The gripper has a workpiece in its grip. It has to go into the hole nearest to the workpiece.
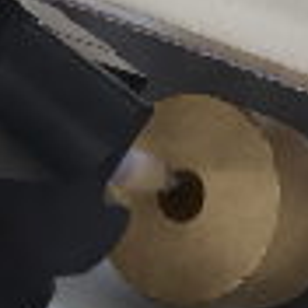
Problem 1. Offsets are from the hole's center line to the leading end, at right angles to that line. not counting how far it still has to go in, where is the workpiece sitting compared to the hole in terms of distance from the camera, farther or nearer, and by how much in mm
farther, 2.0 mm
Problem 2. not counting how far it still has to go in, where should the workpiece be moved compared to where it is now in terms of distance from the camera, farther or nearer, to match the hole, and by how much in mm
nearer, 2.0 mm
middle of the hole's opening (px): (181, 195)
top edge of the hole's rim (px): (187, 169)
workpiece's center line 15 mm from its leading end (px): (145, 173)
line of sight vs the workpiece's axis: 32 degrees
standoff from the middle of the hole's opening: 0.4 mm
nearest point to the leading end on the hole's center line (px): (180, 195)
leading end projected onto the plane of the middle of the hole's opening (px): (177, 182)
